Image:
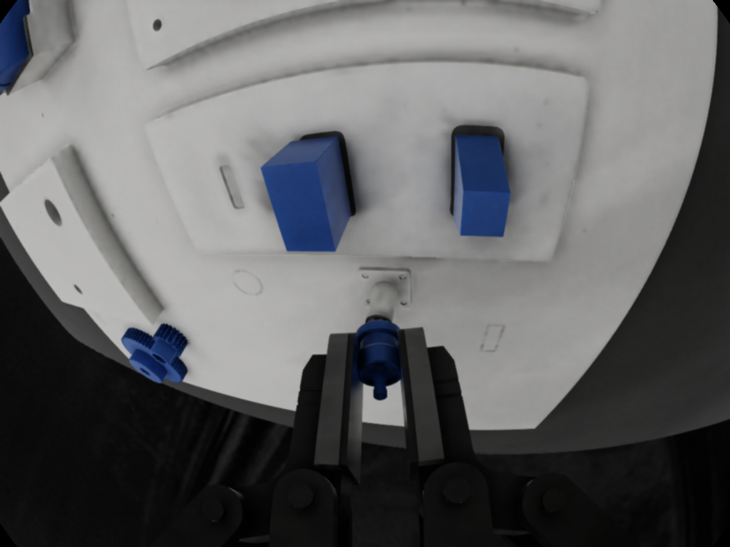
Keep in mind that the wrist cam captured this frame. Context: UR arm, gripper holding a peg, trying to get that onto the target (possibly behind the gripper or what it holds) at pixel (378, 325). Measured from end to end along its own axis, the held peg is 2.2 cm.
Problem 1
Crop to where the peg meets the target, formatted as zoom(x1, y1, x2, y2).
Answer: zoom(310, 290, 460, 440)
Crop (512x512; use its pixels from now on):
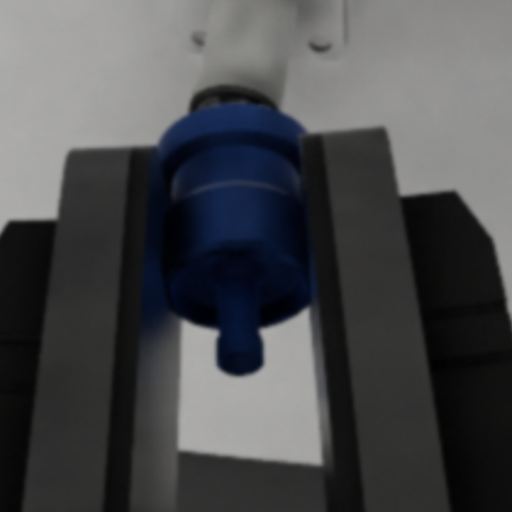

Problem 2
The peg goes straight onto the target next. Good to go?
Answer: No. Tilt the peg's tail end 9° to the left and 7° further from the camera, pivoting on its leading end. Move the peg 1 mm to the left and 2 mm nearer to the camera. Then guide it straight on.

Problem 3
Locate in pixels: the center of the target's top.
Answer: x=234, y=119

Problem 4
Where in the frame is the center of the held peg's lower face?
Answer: x=235, y=154

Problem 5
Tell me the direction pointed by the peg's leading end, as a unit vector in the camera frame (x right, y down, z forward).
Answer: [0.01, -0.60, 0.80]

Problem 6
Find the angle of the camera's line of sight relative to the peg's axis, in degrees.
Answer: 48

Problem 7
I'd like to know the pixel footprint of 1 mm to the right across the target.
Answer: 11.1

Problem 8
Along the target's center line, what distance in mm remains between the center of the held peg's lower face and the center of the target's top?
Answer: 3 mm

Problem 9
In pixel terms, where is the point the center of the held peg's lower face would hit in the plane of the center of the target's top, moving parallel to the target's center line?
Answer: x=239, y=131
